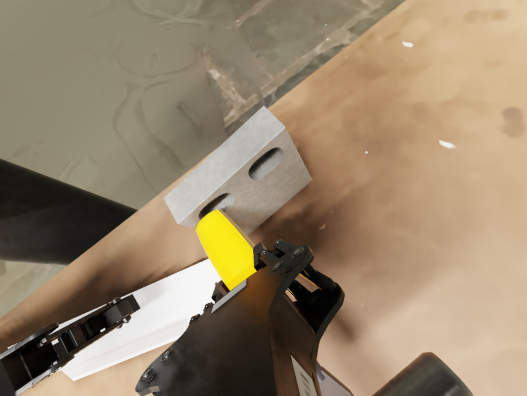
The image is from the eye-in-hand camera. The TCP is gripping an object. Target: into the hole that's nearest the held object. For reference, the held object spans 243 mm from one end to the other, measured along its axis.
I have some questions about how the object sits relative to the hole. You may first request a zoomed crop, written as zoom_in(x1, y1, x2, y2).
zoom_in(150, 160, 280, 290)
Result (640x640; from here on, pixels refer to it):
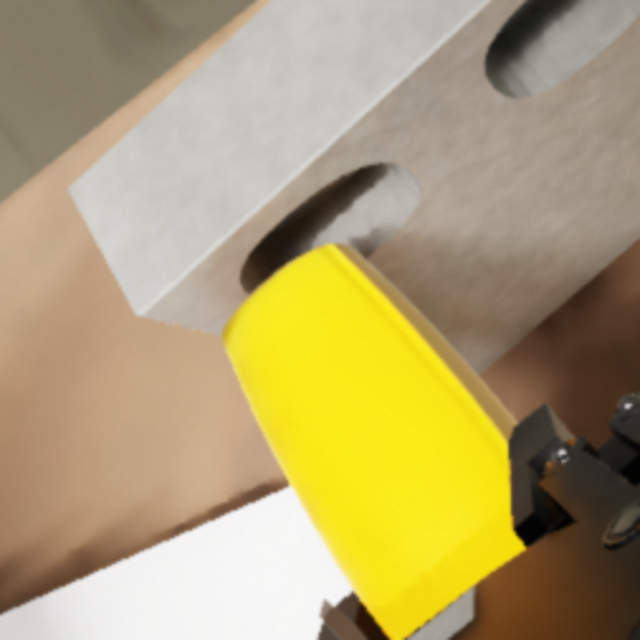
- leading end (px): (281,284)
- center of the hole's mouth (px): (333,235)
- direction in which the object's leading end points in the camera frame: [-0.61, -0.71, 0.35]
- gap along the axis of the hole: 2.6 mm
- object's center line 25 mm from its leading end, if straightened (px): (358,409)
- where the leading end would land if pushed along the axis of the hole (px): (274,271)
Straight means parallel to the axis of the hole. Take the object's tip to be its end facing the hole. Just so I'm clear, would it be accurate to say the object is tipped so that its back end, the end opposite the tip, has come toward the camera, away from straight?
No
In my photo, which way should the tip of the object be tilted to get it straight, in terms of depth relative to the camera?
Away from the camera
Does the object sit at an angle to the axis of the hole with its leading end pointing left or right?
left
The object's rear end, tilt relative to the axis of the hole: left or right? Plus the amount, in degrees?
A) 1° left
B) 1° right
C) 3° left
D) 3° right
D
